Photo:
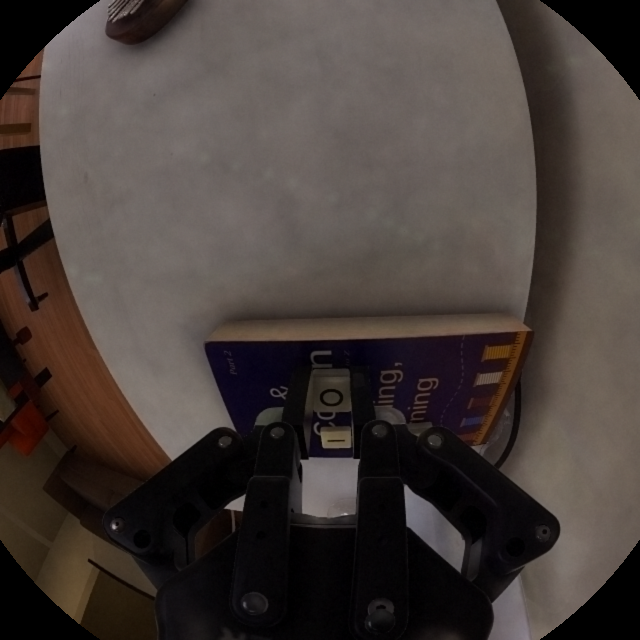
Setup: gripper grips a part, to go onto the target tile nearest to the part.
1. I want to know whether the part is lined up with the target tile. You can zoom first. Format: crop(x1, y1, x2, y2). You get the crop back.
crop(270, 340, 370, 440)
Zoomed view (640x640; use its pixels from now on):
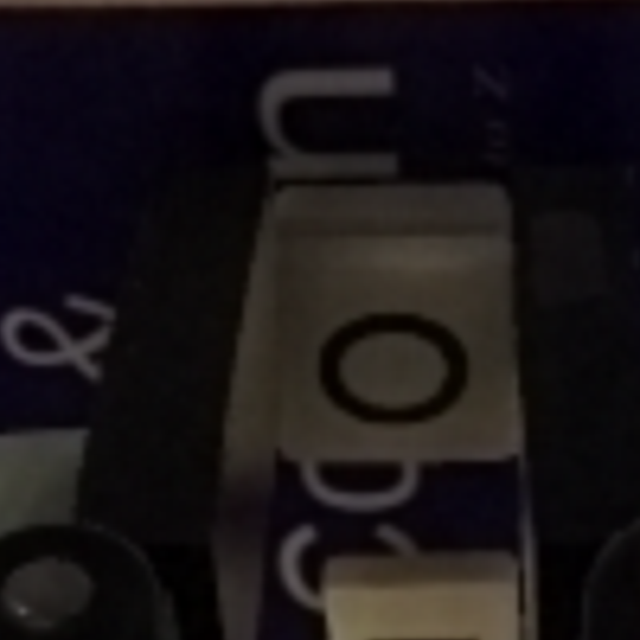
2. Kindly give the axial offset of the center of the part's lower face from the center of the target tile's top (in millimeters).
6.2 mm
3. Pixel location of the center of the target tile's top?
[393, 305]
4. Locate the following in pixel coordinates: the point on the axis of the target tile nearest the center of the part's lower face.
[390, 357]
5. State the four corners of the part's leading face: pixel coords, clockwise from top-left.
[266, 238], [516, 232], [517, 432], [283, 436]
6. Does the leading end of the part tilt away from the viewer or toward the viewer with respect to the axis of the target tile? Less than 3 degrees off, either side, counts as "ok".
Away
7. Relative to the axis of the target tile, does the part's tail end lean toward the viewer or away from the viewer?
Toward
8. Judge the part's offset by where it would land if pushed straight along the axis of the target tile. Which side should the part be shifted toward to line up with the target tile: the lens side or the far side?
the far side
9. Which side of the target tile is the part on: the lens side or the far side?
the lens side
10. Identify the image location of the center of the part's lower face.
[395, 339]
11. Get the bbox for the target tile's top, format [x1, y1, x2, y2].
[266, 213, 511, 388]
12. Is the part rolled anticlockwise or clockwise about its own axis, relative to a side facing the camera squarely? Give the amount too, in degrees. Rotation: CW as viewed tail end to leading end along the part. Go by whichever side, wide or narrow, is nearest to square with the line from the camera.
Anticlockwise, 4 degrees
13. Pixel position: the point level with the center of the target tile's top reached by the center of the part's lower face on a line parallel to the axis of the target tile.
[398, 288]
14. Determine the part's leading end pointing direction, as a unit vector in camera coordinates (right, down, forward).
[0.07, -0.31, 0.95]
